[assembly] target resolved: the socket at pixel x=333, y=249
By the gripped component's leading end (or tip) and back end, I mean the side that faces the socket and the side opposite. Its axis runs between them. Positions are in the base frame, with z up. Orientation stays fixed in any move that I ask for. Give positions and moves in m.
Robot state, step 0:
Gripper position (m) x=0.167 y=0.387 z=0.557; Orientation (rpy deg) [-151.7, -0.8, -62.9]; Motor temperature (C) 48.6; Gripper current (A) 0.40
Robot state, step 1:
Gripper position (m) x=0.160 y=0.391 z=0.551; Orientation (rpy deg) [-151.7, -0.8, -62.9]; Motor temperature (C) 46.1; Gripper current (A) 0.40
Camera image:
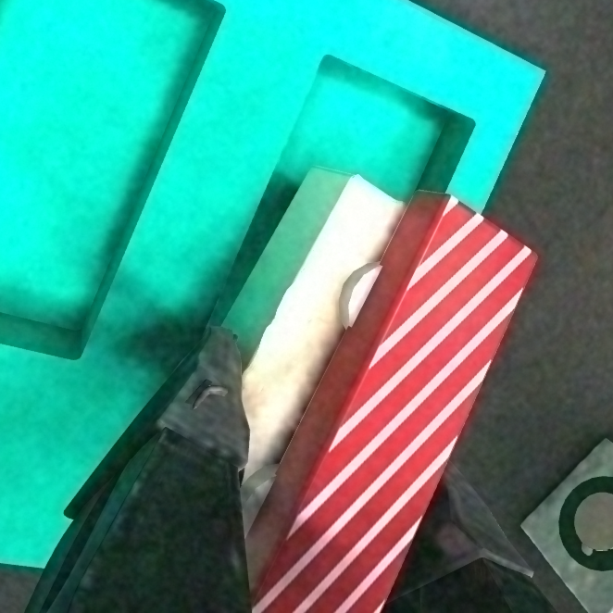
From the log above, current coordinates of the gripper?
x=0.160 y=0.391 z=0.551
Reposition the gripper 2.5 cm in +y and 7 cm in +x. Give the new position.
x=0.230 y=0.416 z=0.551
